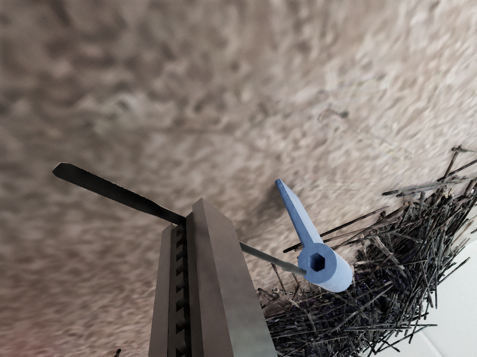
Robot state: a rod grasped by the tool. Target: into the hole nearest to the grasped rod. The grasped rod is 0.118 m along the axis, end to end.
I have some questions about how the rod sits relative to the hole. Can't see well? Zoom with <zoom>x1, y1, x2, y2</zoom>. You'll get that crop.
<zoom>260, 220, 360, 320</zoom>
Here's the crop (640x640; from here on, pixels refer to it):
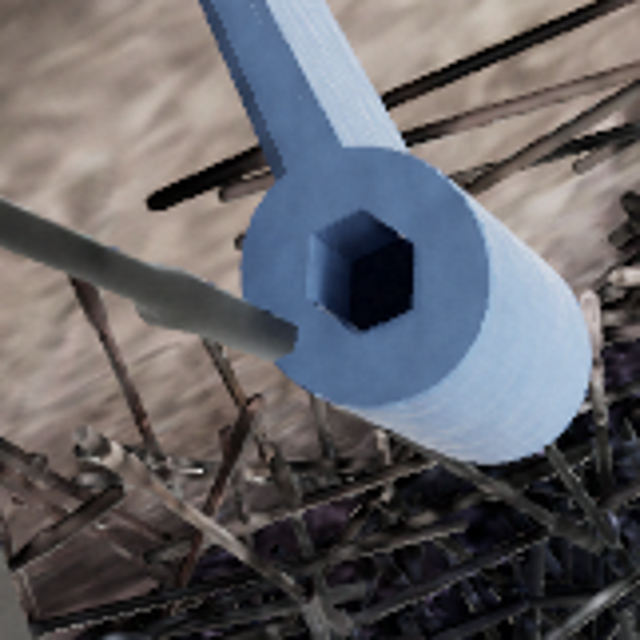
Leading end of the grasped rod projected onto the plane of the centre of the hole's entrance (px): (292, 347)
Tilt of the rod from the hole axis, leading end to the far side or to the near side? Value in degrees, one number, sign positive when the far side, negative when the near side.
1
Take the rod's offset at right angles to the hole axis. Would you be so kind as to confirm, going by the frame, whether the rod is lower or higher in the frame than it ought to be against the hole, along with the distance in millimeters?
Lower, 7.8 mm
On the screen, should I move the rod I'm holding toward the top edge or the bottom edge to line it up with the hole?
top
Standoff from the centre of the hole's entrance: 2.3 mm
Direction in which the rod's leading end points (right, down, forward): [0.55, 0.42, 0.72]
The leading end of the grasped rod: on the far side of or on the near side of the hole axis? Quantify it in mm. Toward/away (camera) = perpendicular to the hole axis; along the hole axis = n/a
2.2 mm to the far side
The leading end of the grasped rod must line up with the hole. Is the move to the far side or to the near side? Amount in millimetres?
2.2 mm to the near side
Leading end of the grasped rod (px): (282, 341)
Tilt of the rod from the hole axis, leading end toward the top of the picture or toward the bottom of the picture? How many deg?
1° up
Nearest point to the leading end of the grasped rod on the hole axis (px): (350, 264)
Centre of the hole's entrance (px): (359, 271)
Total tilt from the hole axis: 1°
